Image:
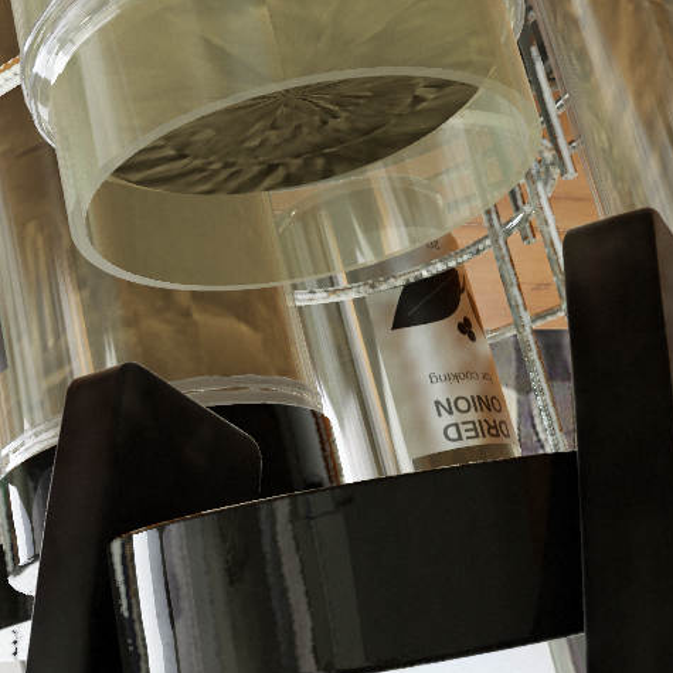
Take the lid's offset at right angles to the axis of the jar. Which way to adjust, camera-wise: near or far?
Near.
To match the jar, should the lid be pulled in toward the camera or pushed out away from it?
Pulled in
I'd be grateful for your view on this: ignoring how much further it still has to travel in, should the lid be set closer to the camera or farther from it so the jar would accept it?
closer
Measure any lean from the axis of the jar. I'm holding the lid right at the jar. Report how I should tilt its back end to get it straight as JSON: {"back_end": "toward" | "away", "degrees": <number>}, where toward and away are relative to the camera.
{"back_end": "toward", "degrees": 6.0}
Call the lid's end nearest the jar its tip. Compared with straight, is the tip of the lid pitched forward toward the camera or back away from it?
The tip is pitched forward toward the camera.
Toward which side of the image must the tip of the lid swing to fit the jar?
Left
